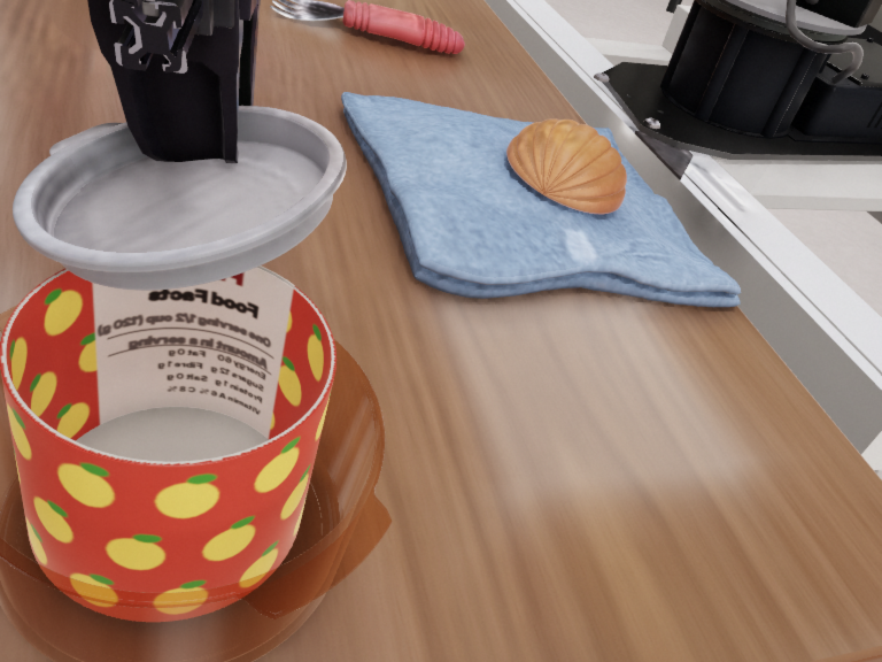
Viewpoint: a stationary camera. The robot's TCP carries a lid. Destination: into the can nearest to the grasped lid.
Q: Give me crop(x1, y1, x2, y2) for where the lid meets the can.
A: crop(0, 40, 530, 570)
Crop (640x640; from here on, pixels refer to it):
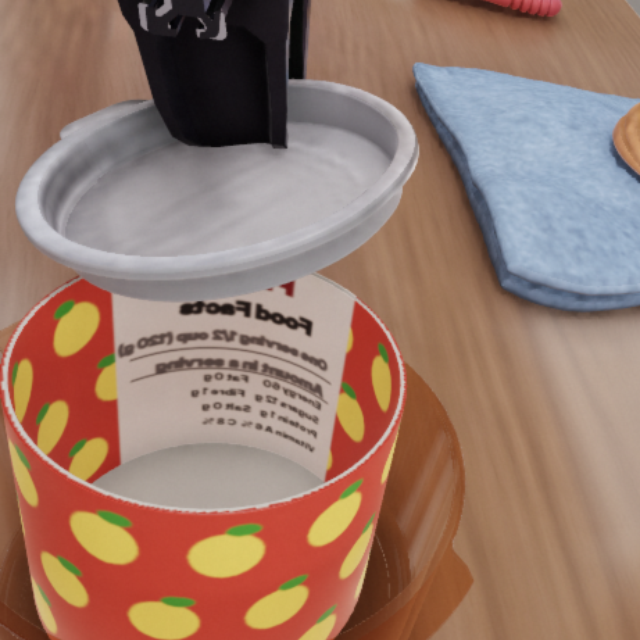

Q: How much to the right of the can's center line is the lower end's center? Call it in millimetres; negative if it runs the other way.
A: 2

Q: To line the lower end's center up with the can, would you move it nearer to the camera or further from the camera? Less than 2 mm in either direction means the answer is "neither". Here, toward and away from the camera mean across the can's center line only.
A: nearer

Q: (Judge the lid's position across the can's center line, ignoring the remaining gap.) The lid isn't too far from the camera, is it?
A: Yes, it is.

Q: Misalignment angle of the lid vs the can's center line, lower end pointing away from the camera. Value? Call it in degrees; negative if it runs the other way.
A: -4

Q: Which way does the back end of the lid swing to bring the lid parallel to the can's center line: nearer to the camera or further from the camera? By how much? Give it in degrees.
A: 4° nearer

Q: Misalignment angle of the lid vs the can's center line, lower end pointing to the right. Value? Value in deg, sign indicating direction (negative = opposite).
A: 17

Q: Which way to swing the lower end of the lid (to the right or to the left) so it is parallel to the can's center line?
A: left

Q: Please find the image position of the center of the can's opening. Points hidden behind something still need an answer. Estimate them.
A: (218, 362)

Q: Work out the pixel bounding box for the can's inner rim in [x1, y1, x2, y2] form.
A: [7, 251, 401, 508]

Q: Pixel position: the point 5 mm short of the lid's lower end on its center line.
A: (231, 179)

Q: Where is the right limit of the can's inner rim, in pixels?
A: (401, 370)

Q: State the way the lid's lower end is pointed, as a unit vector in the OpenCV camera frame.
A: [0.04, 0.76, 0.65]

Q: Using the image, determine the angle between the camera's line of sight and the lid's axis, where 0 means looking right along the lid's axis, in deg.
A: 62

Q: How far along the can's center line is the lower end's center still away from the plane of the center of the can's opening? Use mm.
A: 11 mm

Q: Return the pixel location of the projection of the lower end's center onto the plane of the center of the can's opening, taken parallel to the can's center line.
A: (235, 253)

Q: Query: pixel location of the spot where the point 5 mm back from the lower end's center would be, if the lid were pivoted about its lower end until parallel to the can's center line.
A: (239, 180)
